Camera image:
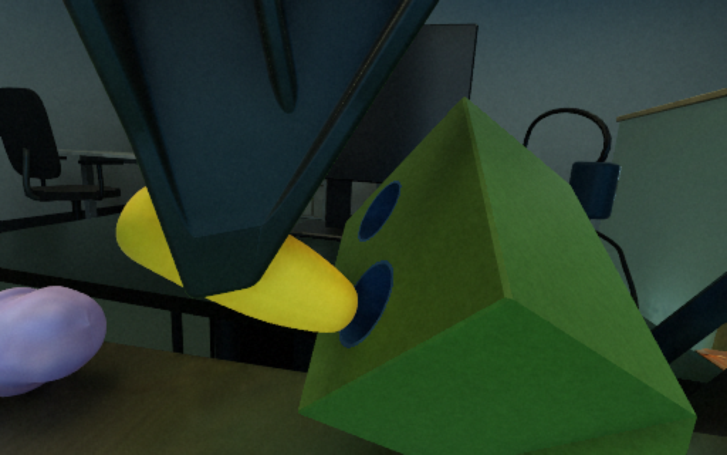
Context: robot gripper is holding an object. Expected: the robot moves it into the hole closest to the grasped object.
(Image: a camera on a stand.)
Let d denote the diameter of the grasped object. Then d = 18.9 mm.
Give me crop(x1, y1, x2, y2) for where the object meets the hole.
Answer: crop(40, 5, 490, 455)
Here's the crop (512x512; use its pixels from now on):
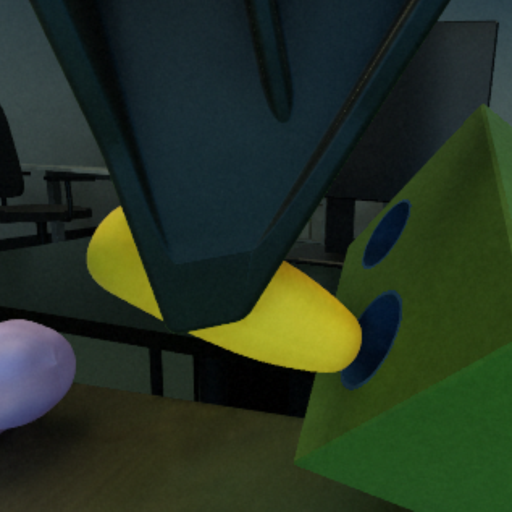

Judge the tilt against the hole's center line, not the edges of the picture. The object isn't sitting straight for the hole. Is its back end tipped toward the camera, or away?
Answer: Away

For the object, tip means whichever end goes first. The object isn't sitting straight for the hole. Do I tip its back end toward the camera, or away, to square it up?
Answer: Toward

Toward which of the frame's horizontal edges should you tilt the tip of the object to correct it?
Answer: Toward the bottom edge

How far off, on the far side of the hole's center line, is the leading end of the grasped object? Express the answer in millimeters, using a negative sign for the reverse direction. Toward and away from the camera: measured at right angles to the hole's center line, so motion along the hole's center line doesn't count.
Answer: -0.8

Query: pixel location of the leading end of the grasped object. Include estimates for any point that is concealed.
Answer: (356, 351)

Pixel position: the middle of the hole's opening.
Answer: (369, 337)

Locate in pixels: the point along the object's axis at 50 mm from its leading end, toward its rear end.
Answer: (103, 232)

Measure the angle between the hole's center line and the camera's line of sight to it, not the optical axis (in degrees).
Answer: 66°

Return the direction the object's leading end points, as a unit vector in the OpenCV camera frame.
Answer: [0.87, 0.46, 0.20]

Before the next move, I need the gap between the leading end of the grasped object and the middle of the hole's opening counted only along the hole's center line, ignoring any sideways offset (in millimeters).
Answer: 1.5 mm

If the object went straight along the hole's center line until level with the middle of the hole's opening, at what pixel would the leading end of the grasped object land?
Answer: (363, 354)
